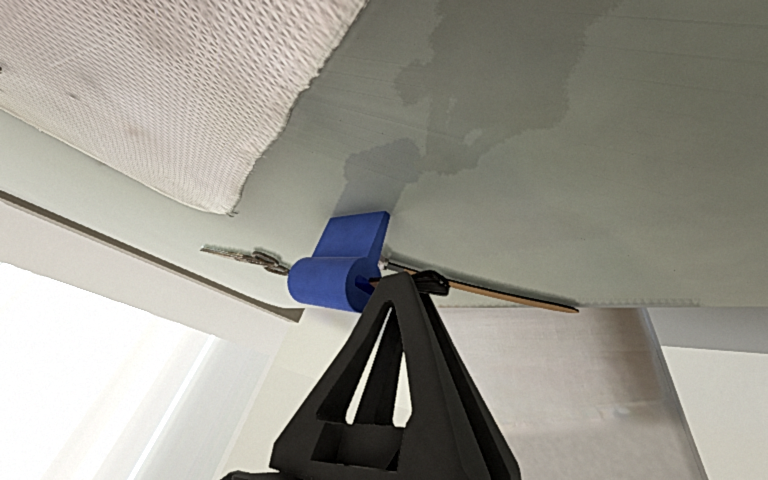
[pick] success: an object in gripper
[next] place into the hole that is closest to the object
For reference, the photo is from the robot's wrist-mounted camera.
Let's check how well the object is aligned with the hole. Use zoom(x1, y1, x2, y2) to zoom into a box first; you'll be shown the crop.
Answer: zoom(350, 220, 480, 350)
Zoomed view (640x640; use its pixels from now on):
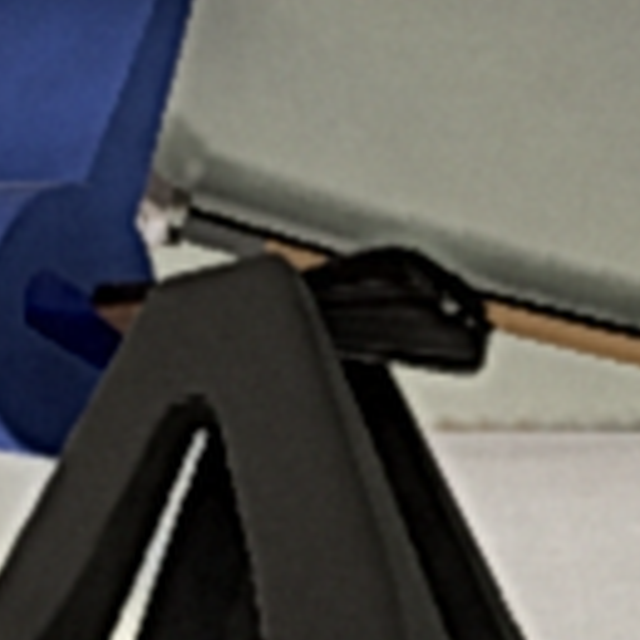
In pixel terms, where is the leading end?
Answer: (120, 321)
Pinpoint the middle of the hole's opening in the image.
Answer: (75, 320)
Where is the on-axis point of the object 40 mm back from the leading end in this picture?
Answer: (469, 311)
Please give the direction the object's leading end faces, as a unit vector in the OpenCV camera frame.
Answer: [-0.79, 0.12, 0.60]
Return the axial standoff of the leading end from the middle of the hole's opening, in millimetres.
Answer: 2.0 mm
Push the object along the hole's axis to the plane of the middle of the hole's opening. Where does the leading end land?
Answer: (105, 320)
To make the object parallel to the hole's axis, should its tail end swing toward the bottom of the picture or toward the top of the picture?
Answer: down
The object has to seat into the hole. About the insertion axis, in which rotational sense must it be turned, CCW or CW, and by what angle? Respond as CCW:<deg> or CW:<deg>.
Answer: CCW:8
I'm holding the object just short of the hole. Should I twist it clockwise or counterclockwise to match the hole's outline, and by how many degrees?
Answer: Counterclockwise, 8 degrees.
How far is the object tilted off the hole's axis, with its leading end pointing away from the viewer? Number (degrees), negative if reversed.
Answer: 0
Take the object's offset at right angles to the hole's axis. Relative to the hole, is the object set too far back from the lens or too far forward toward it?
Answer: Too far back from the lens, 4.9 mm.
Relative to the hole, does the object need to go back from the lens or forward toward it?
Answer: Forward toward the lens, 4.9 mm.
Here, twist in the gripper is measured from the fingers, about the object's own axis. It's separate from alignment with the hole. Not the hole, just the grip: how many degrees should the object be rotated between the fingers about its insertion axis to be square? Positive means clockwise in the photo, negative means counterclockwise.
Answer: -6°
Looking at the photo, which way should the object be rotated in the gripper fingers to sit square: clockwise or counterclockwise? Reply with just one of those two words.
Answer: counterclockwise
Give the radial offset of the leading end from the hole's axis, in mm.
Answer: 4.9 mm
